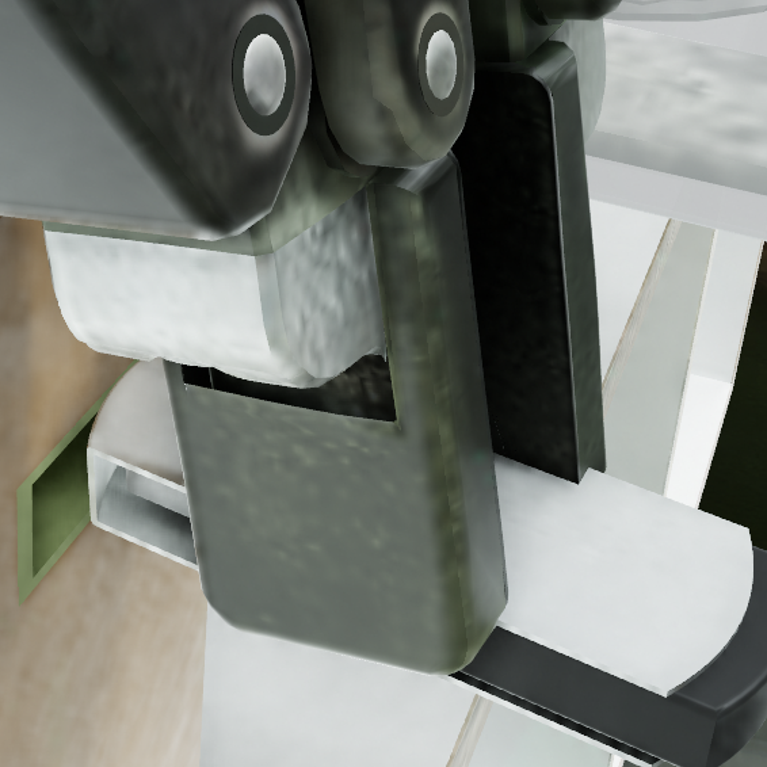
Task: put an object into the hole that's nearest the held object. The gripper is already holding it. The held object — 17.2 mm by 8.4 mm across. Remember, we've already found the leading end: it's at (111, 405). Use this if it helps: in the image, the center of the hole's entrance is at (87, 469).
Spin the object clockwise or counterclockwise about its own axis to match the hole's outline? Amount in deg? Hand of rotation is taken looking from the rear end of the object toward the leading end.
clockwise, 7°
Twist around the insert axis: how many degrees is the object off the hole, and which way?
7°, counterclockwise
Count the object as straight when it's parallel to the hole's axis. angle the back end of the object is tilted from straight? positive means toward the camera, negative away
+4°
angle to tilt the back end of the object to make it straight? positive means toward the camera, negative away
-4°
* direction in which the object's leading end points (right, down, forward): [-0.88, -0.30, 0.37]
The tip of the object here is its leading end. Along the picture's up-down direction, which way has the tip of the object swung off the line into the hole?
Upward
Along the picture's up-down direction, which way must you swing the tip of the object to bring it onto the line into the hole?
Downward
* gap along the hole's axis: 2.1 mm
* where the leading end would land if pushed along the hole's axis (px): (87, 398)
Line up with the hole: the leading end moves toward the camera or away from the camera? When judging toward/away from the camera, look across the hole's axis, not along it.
away
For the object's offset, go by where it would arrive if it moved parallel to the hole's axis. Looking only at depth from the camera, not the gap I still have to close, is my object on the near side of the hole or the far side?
It's on the near side.
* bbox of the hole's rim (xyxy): [31, 366, 137, 578]
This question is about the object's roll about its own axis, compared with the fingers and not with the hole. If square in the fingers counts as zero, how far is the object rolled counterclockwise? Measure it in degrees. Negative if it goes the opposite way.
8
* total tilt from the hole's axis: 7°
